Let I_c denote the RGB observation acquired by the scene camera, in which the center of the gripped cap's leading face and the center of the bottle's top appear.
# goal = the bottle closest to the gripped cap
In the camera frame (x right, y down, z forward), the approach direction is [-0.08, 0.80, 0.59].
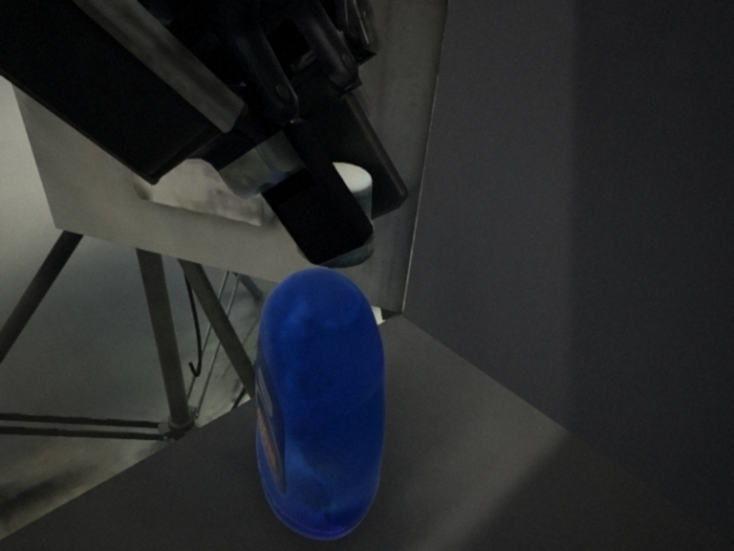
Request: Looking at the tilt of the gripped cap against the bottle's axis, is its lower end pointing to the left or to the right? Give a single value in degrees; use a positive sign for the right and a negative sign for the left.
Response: -0.5
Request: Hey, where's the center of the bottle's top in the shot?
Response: (321, 282)
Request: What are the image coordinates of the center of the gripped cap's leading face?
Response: (335, 245)
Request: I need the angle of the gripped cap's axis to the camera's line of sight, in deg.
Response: 55.7
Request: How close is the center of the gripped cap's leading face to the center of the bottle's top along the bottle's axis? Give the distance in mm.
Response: 14.8 mm
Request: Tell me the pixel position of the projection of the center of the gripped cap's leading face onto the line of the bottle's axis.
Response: (322, 246)
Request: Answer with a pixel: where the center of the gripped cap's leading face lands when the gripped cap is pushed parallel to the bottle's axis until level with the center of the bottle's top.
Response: (333, 281)
